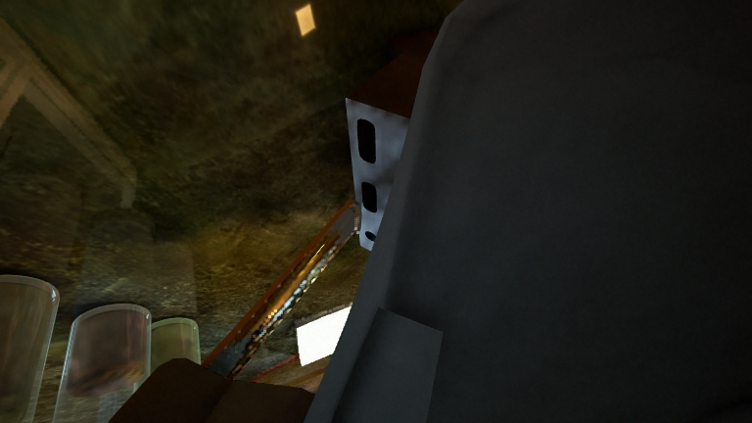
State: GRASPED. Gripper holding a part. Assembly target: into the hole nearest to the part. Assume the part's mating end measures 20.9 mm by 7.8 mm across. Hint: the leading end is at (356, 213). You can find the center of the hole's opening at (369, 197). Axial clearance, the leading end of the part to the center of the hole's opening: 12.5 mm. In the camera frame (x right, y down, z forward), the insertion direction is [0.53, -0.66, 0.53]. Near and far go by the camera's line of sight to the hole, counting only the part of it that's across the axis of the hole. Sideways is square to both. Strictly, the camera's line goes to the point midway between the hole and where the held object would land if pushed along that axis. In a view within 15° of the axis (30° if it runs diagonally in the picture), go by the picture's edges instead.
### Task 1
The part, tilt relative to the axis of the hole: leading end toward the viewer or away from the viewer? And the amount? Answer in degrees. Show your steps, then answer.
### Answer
If it were straight, the part would be seen about 61° from end-on
It's seen about 47° from end-on
Its back end leans 61 - 47 = 14° toward the viewer, so its leading end points away from the viewer
Answer: 14° away
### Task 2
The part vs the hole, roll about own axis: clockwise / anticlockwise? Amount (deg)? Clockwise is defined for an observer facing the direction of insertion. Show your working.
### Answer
Across its leading end, its midline runs from (349, 211) to (362, 215)
Matched to the hole, that would run from (349, 211) to (362, 216)
So it's rolled about 2° anticlockwise
Answer: 2° anticlockwise
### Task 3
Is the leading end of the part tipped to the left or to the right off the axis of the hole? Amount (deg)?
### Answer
0°
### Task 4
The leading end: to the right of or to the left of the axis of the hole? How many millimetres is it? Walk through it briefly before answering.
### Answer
Leading end at (356, 213), hole at (369, 197)
Gap along the axis ≈ 12.5 mm
Pushed straight in, it lands at (369, 197)
Its miss has a component of 0.3 px to the right
Scale that way ≈ 1.9 px/mm
Offset = 0.3 / 1.9 = 0.2 mm
Answer: 0.2 mm right
